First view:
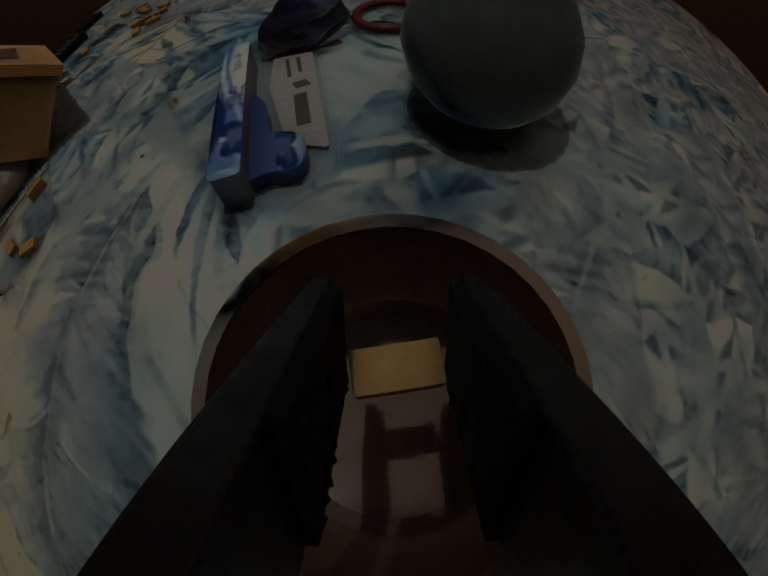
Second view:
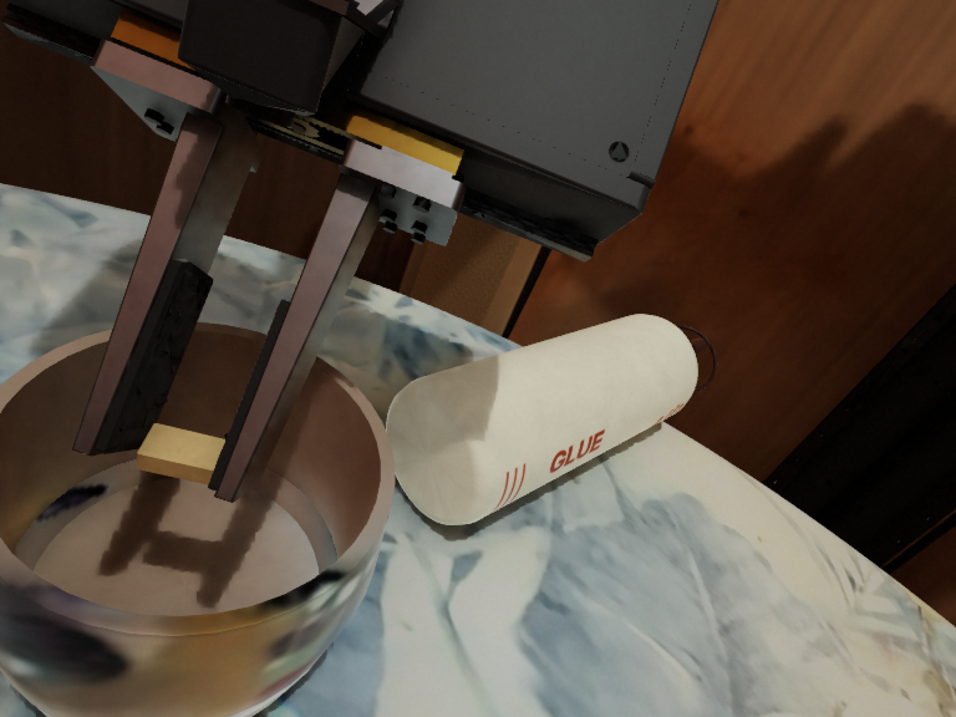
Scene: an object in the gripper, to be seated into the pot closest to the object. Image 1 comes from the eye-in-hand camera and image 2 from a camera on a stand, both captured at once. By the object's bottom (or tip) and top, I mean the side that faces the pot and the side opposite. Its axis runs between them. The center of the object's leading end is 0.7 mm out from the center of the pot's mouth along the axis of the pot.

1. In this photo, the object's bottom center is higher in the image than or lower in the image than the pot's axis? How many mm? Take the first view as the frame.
Higher, 7.4 mm

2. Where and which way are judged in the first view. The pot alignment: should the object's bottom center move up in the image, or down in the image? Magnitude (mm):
Down, 7.4 mm

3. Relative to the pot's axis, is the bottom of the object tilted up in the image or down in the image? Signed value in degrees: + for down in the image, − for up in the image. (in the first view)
0

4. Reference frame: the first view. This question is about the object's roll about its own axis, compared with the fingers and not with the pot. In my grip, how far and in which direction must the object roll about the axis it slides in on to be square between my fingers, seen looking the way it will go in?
8° clockwise

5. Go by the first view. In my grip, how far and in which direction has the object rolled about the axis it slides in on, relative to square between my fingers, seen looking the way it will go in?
8° counterclockwise
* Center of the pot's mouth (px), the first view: [392, 404]
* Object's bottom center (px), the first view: [396, 371]
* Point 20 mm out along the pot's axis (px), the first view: [391, 395]
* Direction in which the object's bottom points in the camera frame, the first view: [0.02, 0.38, 0.92]
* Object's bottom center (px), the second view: [187, 462]
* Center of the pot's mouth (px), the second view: [205, 445]
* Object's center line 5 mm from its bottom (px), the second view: [188, 449]
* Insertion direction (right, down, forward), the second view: [-0.35, 0.74, 0.58]
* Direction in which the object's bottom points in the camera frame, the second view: [-0.34, 0.74, 0.58]
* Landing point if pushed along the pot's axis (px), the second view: [187, 464]
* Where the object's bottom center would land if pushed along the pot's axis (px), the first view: [396, 372]
